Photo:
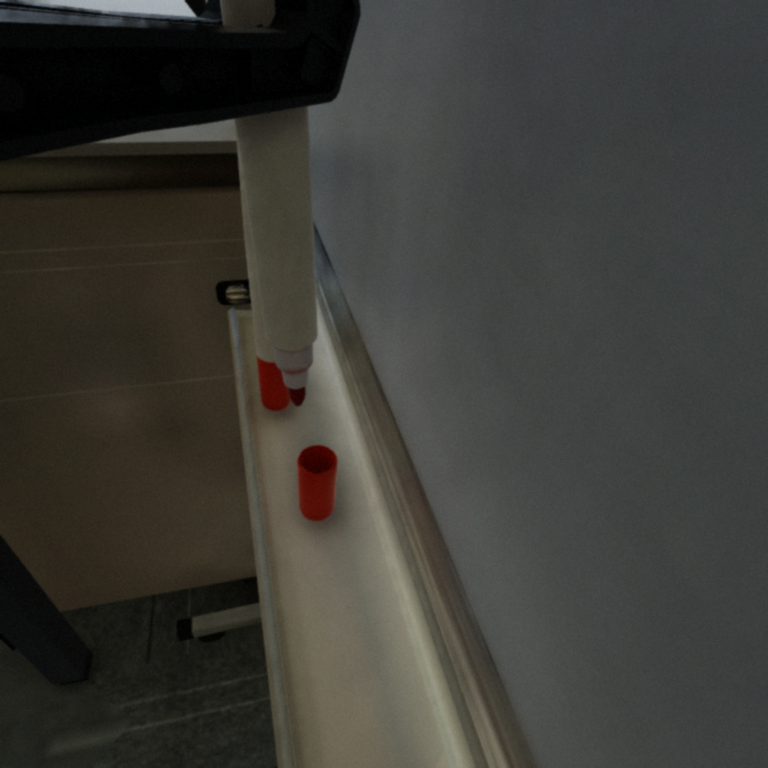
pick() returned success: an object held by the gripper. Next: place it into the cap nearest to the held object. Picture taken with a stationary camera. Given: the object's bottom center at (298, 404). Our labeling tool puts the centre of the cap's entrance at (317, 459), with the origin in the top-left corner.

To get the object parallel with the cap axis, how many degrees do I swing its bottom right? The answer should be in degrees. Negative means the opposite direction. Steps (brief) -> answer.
Bottom at (298, 404)
50 mm back along its center line: (279, 195)
If it were straight, that would be at (285, 195)
The difference has a component of 6.3 px left
At about 5.95 px/mm, that's 6.3 / 5.95 = 1.1 mm
Its upper end leans asin(1.1 / 50) = 1° that way, so its bottom points right
=> -1
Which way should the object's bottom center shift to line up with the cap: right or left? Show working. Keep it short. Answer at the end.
Bottom at (298, 404), cap at (317, 459)
Gap along the axis ≈ 22.6 mm
Pushed straight in, it lands at (302, 465)
Its miss has a component of 15.6 px left
Scale that way ≈ 3.8 px/mm
Offset = 15.6 / 3.8 = 4.1 mm
=> Right
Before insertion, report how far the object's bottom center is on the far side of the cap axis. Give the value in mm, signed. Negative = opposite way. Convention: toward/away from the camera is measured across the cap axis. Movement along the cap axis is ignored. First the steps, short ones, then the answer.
Bottom at (298, 404), cap at (317, 459)
Gap along the axis ≈ 22.6 mm
Pushed straight in, it lands at (302, 465)
Its miss has a component of 5.4 px to the near side
Scale that way ≈ 2.93 px/mm
Offset = 5.4 / 2.93 = 1.8 mm
=> -1.8
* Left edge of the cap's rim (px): (300, 460)
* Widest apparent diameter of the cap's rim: 34 px
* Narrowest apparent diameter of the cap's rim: 26 px
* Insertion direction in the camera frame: [-0.07, 0.74, 0.67]
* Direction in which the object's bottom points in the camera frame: [-0.04, 0.74, 0.67]
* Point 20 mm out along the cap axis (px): (315, 406)
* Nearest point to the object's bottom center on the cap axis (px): (315, 398)
